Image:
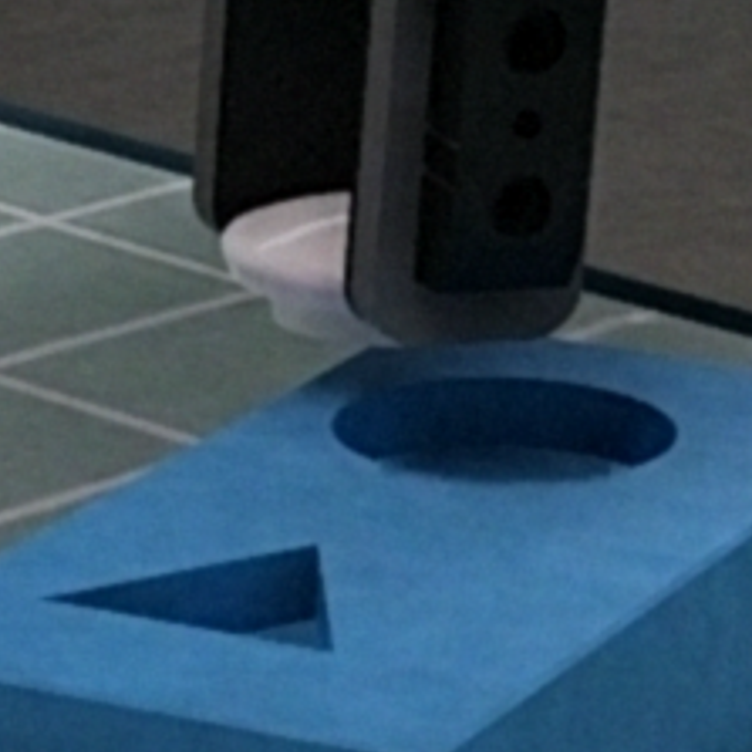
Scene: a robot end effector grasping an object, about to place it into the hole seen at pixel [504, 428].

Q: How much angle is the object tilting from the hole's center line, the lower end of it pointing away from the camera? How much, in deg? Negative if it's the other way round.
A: -1

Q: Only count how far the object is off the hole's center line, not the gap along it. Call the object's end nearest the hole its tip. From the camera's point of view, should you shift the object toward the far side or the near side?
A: The near side
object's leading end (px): (370, 319)
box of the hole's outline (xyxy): [331, 377, 677, 482]
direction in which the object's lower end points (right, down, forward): [-0.08, 0.98, 0.20]
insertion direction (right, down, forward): [-0.04, 0.97, 0.23]
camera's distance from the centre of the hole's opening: 55.8 cm
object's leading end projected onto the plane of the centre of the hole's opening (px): (369, 371)
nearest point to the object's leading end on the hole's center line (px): (506, 374)
